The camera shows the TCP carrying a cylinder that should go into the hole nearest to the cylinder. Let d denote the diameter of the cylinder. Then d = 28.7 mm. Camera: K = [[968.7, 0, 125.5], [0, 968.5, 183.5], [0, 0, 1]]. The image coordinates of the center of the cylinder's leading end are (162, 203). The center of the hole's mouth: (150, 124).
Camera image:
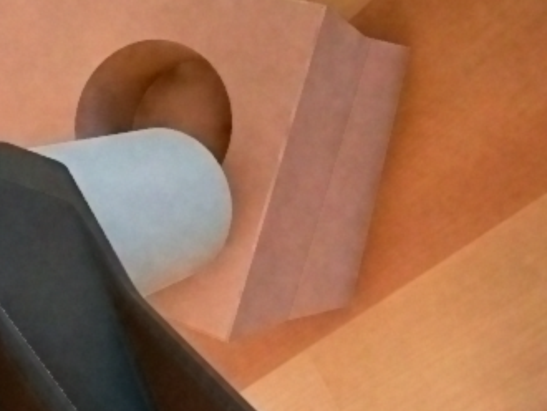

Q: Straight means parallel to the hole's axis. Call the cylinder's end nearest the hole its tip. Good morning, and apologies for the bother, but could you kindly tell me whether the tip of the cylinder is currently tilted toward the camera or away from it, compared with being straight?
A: Toward

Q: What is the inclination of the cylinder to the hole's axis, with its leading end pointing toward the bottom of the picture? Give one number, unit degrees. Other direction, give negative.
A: -9

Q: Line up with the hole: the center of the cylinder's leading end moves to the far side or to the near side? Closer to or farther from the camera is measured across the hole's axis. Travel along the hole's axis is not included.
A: far side

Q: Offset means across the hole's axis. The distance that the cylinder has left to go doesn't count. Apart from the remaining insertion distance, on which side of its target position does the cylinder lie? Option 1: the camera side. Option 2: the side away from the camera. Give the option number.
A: 1

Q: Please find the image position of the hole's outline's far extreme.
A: (75, 117)

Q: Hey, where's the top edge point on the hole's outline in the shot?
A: (160, 39)

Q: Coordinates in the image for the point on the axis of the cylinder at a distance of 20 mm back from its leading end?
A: (106, 221)

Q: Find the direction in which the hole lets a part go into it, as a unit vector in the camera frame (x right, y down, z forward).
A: [0.42, 0.03, 0.91]

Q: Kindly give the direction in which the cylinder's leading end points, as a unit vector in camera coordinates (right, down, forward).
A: [0.51, -0.13, 0.85]

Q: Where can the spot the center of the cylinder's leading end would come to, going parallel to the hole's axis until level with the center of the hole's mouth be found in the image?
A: (168, 204)

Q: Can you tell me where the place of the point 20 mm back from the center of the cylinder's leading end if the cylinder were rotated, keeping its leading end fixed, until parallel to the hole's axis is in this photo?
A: (117, 203)
